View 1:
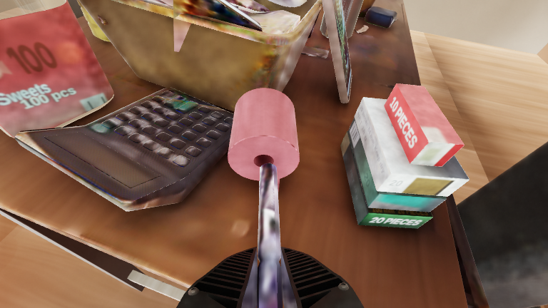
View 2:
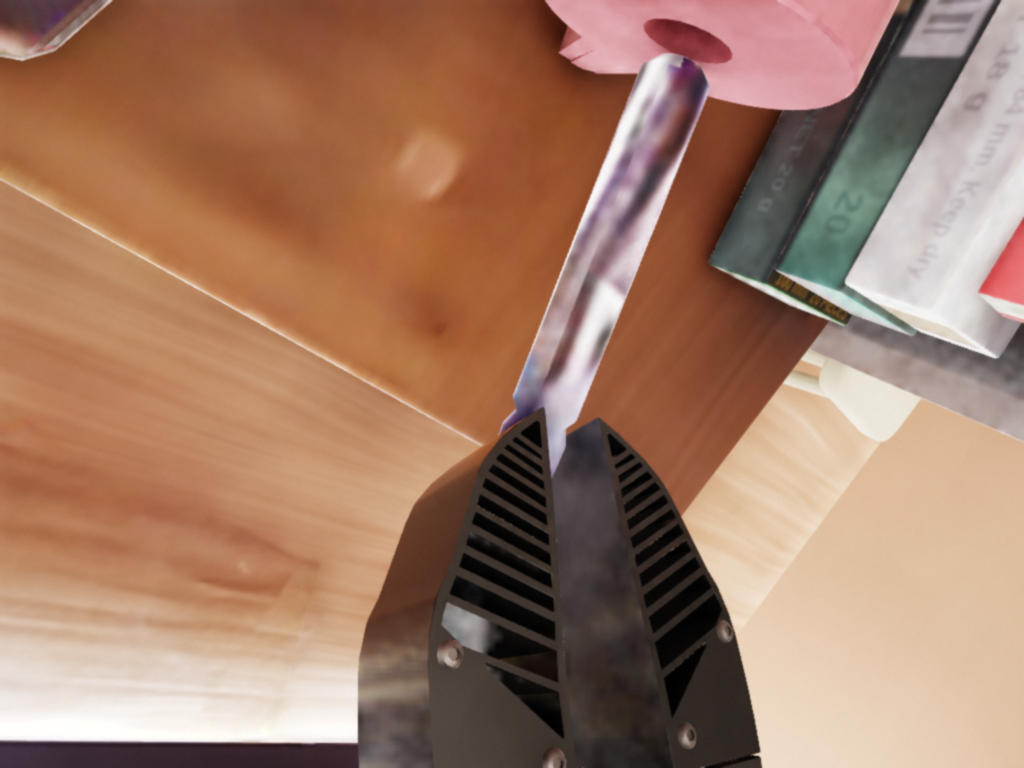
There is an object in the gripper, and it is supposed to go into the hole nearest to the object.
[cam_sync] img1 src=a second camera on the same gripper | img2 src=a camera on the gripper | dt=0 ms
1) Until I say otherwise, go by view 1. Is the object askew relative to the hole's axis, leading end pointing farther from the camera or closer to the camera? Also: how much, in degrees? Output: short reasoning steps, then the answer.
Leading end at (268, 166)
50 mm back along its center line: (269, 227)
If it were straight, that would be at (267, 228)
The difference has a component of 0.6 px closer to the camera
At about 0.64 px/mm, that's 0.6 / 0.64 = 0.9 mm
Its rear end leans asin(0.9 / 50) = 1° that way, so its leading end points farther from the camera
Final answer: 1° farther
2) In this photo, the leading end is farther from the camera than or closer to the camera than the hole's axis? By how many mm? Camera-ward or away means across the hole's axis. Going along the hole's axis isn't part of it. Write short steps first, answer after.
View 1: leading end at (268, 166), hole at (263, 161)
View 2: leading end at (681, 63), hole at (687, 42)
Let g be the gap along the axis, d the offset away from view 1's camera, and s the offset to the right in view 1
s ≈ 3.7 mm
In view 1 it looks 3.8 mm out along the axis: 0.78 g + 0.63 d - 0.01 s = 3.8
In view 2 it looks 0.5 mm across the axis (right is positive): -0.62 d + 0.79 s = 0.5
Solving: g = 1.8 mm, d = 3.9 mm
Final answer: 3.9 mm farther
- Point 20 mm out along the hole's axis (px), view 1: (263, 183)
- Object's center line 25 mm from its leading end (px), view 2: (626, 201)
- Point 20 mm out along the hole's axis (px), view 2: (638, 159)
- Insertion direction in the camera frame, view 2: [0.36, -0.90, -0.26]
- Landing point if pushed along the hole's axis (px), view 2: (685, 52)
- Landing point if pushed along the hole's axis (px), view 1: (268, 164)
